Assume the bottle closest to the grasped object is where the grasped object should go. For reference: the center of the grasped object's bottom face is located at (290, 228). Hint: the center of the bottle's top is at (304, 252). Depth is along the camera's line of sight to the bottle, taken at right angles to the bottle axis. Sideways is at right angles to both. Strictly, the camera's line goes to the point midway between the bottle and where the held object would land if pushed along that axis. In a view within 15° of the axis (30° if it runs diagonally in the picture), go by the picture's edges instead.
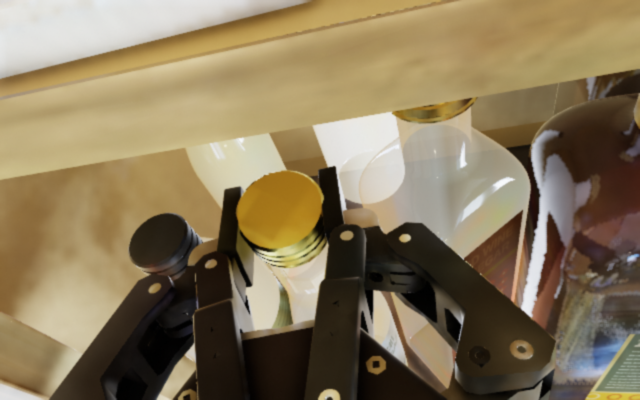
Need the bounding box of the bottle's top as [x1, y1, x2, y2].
[269, 222, 339, 284]
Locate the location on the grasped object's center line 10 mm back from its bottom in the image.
(284, 217)
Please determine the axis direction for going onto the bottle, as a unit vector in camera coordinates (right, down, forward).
[0.25, 0.58, 0.77]
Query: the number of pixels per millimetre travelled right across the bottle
2.3
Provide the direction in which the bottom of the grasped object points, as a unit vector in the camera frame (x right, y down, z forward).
[0.18, 0.47, 0.87]
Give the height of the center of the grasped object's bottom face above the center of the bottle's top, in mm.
22.6 mm
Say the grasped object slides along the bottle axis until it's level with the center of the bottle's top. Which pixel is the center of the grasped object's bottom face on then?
(305, 255)
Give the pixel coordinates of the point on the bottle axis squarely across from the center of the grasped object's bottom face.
(288, 224)
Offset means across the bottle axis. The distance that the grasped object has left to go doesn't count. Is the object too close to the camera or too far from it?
Too close
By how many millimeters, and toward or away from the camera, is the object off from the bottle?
2.0 mm toward the camera.
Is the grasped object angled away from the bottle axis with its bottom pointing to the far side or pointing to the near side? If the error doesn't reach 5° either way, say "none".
far side
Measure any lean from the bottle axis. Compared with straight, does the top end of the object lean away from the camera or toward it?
toward
